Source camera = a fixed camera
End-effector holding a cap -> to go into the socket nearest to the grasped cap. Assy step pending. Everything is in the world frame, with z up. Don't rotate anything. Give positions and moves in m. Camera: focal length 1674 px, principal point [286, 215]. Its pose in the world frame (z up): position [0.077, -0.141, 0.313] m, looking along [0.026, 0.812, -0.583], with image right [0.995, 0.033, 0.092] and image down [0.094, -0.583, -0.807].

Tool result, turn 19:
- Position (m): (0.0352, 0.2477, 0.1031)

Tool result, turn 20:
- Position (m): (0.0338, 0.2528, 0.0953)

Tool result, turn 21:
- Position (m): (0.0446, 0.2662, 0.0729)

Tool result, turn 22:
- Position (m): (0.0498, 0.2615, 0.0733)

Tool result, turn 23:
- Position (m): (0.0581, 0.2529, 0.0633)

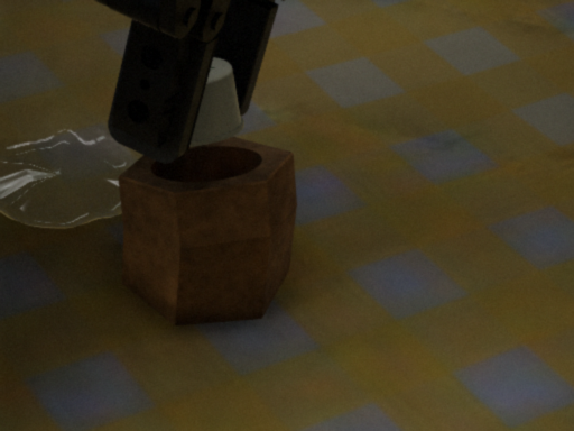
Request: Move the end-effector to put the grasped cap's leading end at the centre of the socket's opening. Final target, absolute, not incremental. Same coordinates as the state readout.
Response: (0.0634, 0.2653, 0.0445)
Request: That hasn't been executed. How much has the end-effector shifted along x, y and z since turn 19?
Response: (0.0229, 0.0052, -0.0398)
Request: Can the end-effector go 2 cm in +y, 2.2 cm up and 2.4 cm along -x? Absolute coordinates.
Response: (0.0341, 0.2729, 0.0853)
